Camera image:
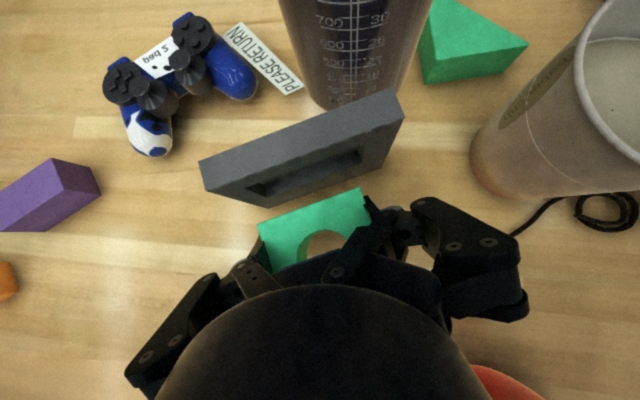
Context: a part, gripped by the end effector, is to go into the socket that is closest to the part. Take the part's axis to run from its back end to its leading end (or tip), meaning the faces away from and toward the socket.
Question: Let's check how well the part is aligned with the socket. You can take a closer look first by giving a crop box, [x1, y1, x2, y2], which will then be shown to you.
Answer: [220, 100, 420, 300]
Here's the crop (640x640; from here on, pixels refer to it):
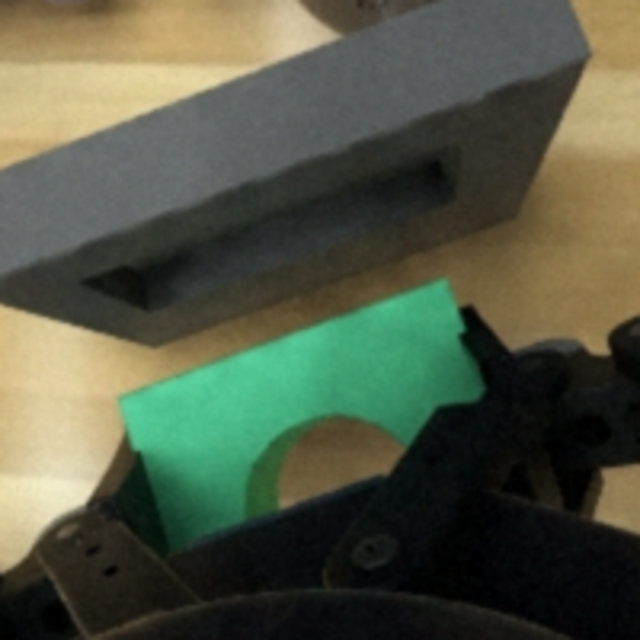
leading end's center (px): (292, 345)
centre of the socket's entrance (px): (284, 238)
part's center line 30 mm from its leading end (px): (335, 471)
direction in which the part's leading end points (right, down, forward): [-0.33, -0.93, 0.15]
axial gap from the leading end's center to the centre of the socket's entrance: 0.0203 m
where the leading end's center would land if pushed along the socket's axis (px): (265, 263)
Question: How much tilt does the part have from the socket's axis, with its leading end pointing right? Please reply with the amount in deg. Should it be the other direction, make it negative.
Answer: 0
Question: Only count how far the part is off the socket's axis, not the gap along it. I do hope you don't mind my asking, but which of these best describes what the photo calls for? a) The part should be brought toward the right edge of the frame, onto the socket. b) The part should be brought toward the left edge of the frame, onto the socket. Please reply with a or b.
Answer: a
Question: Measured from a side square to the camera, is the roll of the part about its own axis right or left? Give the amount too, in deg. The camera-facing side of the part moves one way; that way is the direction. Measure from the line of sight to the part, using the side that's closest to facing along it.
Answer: left, 8 degrees
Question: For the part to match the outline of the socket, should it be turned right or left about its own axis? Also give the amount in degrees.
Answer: right, 1 degree
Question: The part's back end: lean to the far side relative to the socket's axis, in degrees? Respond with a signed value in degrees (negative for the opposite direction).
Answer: 1
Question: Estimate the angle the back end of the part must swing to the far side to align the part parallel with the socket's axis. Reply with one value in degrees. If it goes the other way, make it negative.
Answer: -1
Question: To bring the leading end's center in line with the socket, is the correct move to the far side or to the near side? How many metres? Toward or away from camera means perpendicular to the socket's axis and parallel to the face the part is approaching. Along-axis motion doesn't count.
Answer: Unclear from this view: somewhere between 0.0180 m to the near side and 0.0070 m to the near side. I'd look again from closer, or from another side.
